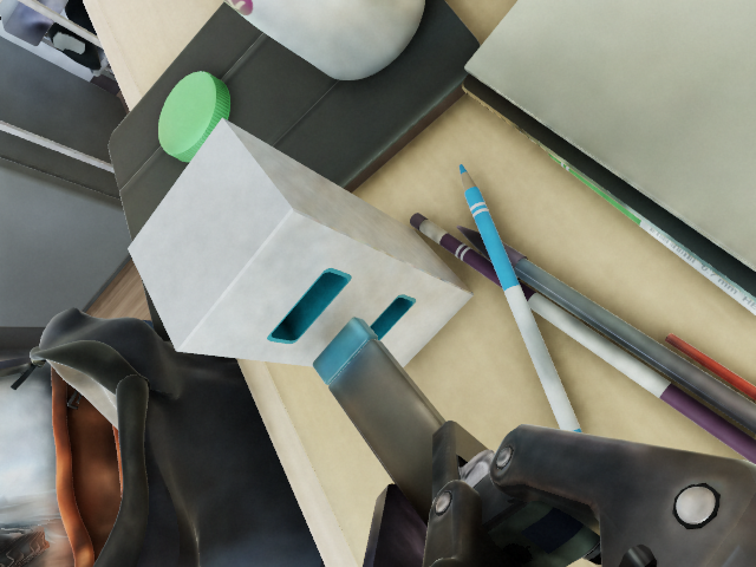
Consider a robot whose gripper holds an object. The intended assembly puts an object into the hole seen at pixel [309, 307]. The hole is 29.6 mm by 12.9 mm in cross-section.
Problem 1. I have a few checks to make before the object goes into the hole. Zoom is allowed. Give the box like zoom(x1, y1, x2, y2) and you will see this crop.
zoom(170, 200, 500, 530)
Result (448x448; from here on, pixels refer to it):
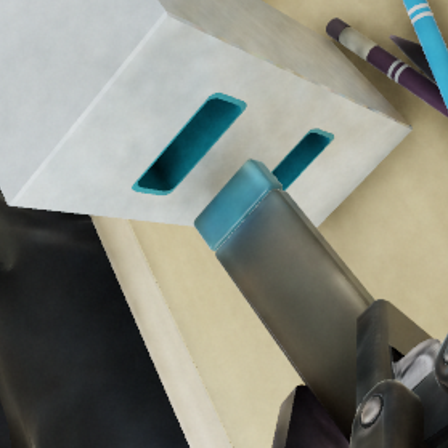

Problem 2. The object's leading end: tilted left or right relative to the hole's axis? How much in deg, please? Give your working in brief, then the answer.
Leading end at [226, 190]
50 mm back along its center line: [346, 350]
If it were straight, that would be at [340, 354]
The difference has a component of 7.6 px right
At about 4.59 px/mm, that's 7.6 / 4.59 = 1.7 mm
Its rear end leans asin(1.7 / 50) = 2° that way, so its leading end points left
Answer: 2° left

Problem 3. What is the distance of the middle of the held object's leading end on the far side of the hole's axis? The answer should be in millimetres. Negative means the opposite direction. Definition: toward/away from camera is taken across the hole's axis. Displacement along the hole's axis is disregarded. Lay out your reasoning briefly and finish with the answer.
Leading end at [226, 190], hole at [189, 146]
Gap along the axis ≈ 6.1 mm
Pushed straight in, it lands at [214, 173]
Its miss has a component of 36.2 px away from the camera
Scale that way ≈ 2.12 px/mm
Offset = 36.2 / 2.12 = 17.1 mm
Answer: +17.1

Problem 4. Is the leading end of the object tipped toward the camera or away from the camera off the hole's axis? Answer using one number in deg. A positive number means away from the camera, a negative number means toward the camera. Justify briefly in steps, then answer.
If it were straight, the object would be seen about 61° from end-on
It's seen about 62° from end-on
Its rear end leans 62 - 61 = 1° away from the camera, so its leading end points toward the camera
Answer: -1
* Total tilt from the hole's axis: 2°
